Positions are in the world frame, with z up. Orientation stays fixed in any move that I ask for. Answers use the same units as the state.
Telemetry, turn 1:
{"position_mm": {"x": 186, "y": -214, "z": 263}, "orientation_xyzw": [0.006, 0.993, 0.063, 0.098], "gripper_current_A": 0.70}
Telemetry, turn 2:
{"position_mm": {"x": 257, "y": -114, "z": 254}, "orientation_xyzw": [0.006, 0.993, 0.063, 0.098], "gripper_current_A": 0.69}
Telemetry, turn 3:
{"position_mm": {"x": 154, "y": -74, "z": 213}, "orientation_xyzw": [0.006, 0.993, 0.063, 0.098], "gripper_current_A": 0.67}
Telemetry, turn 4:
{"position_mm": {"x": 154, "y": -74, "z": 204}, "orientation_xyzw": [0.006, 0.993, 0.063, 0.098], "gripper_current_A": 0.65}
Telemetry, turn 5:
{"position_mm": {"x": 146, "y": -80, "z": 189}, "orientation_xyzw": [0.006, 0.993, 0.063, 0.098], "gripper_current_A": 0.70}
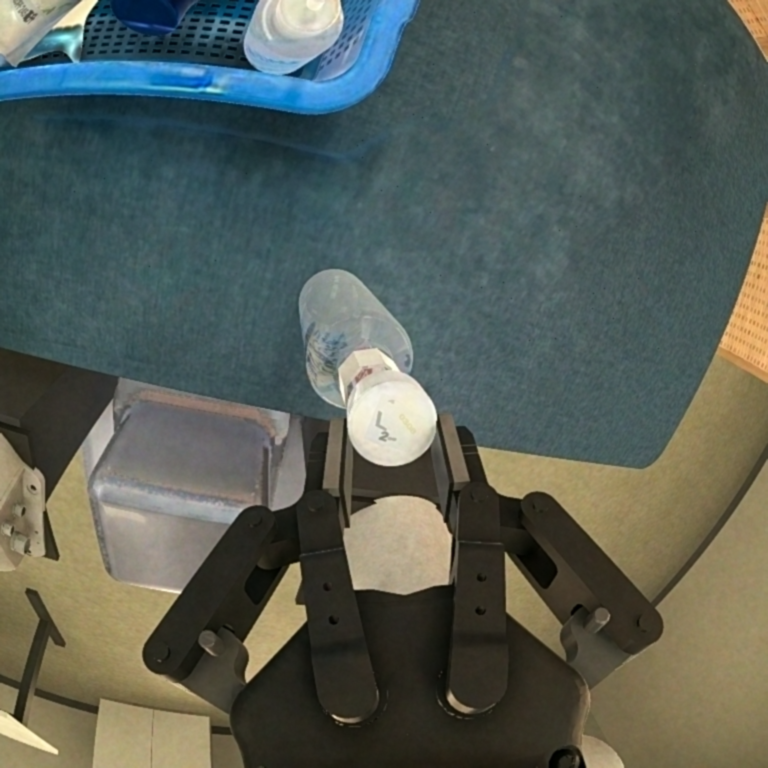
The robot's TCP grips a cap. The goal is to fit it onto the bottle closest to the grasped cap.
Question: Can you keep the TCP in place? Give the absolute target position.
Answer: {"x": 146, "y": -80, "z": 189}
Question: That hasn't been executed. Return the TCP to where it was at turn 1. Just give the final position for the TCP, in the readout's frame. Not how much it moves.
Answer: {"x": 186, "y": -214, "z": 263}
